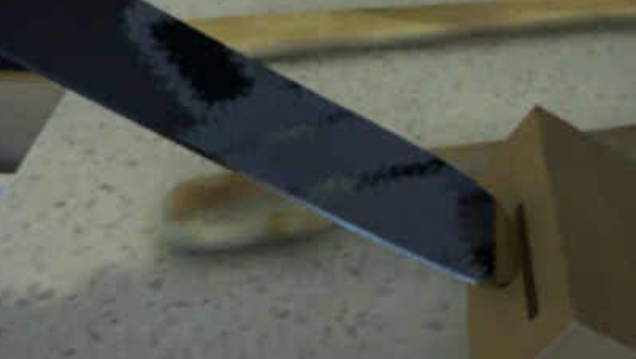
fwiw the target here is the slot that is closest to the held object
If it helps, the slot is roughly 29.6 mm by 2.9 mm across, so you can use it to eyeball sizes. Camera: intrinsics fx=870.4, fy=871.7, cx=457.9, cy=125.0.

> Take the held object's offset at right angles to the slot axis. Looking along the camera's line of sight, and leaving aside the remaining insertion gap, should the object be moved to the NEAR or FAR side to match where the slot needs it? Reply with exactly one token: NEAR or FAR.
NEAR

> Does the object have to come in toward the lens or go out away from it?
in

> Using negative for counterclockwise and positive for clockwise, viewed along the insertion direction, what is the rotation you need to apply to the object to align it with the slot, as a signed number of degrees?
-3°

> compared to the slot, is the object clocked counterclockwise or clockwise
clockwise

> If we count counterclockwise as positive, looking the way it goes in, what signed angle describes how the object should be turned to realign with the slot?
3°
